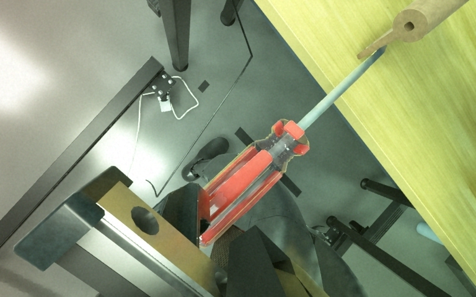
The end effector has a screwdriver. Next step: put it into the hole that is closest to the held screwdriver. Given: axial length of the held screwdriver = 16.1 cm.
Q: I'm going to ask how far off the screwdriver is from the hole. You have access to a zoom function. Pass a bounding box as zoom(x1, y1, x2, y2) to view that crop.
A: zoom(330, 10, 430, 110)
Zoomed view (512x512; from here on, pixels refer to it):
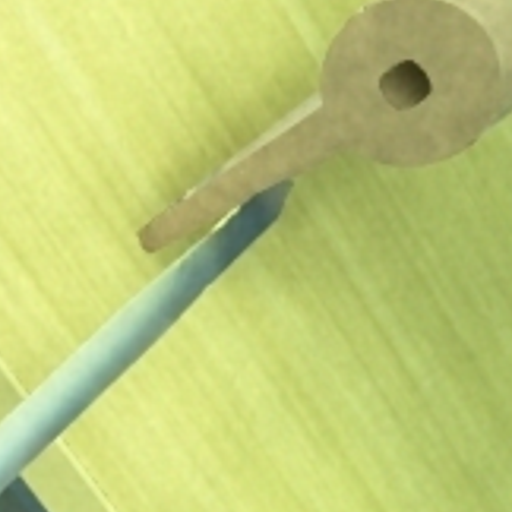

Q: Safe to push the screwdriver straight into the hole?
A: Not yet. Tilt the screwdriver's tail end 5° up in the image, pivoting on its leading end. Then push it straight in.

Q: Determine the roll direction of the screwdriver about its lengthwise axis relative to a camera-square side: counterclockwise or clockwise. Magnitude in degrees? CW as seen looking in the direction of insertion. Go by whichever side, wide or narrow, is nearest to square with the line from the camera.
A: Clockwise, 7°

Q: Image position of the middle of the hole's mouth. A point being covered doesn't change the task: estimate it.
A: [404, 85]

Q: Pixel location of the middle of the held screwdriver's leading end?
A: [287, 183]

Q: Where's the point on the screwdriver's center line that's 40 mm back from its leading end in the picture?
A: [64, 395]

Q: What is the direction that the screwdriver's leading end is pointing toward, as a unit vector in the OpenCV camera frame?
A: [0.73, -0.67, 0.12]

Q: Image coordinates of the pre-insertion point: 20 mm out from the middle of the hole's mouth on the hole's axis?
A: [288, 177]

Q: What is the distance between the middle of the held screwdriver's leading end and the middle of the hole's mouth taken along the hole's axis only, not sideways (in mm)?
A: 21 mm

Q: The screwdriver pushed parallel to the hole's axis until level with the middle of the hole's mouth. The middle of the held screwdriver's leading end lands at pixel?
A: [407, 88]

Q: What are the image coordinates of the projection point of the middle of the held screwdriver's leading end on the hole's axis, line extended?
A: [284, 180]
